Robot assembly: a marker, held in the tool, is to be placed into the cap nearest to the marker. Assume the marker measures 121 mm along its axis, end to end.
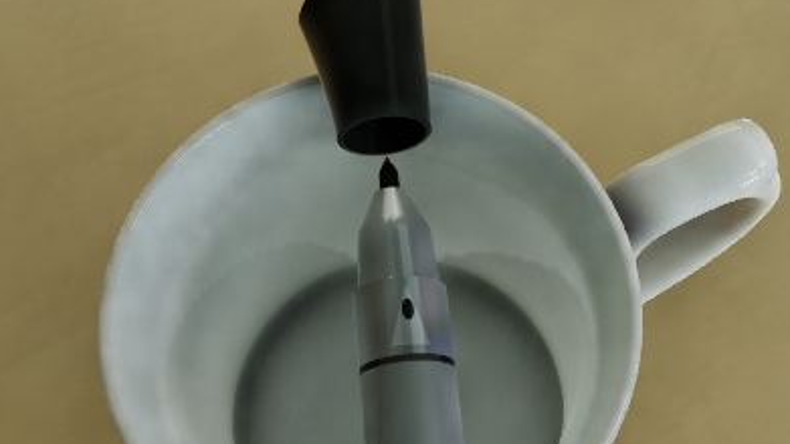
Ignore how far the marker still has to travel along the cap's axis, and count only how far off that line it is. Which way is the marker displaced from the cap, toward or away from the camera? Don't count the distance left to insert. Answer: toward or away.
toward
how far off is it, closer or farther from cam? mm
closer, 1.6 mm
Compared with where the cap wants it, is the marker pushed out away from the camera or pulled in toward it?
Pulled in
